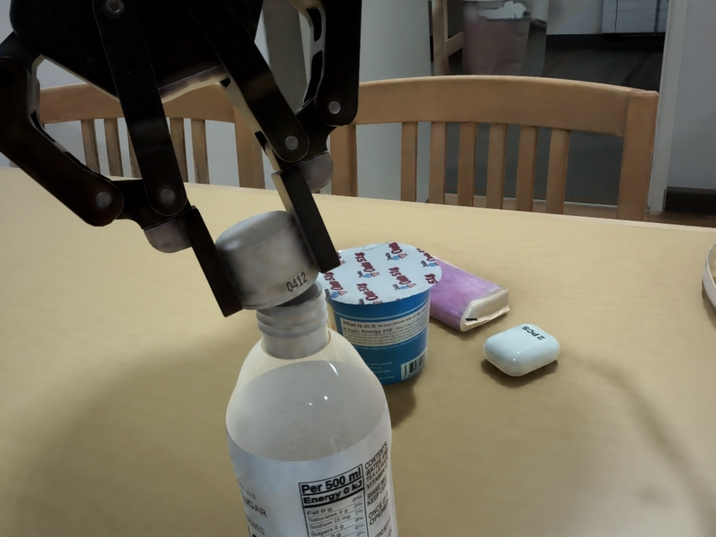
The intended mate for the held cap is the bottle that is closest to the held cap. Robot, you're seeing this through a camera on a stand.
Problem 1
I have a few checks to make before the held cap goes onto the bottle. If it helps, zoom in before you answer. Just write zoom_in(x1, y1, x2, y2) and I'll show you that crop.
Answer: zoom_in(200, 200, 350, 350)
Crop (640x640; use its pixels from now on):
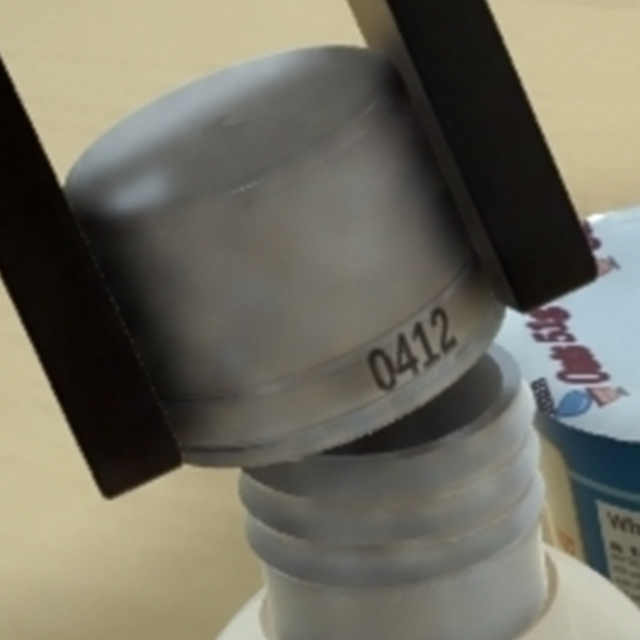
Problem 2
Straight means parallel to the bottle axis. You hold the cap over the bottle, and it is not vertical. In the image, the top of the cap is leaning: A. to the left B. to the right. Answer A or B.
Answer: A
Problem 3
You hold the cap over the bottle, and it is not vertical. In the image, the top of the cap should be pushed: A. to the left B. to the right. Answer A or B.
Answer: B
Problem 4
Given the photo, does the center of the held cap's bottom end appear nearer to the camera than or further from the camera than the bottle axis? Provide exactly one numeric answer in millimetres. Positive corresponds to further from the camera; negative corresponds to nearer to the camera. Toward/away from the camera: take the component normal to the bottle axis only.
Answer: -3.8
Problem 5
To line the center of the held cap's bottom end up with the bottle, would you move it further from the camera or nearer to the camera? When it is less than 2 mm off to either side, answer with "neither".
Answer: further
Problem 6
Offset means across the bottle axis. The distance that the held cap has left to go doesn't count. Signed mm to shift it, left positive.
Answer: -3.9 mm
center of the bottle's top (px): [378, 392]
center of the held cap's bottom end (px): [328, 364]
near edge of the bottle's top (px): [390, 462]
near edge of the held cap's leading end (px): [337, 448]
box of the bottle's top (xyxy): [235, 325, 521, 465]
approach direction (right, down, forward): [0.09, 0.89, 0.45]
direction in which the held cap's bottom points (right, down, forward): [0.31, 0.85, 0.42]
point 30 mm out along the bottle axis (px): [330, 74]
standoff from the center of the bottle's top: 5.4 mm
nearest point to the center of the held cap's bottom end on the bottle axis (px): [370, 337]
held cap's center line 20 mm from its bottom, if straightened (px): [294, 149]
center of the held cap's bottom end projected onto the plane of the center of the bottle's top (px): [337, 419]
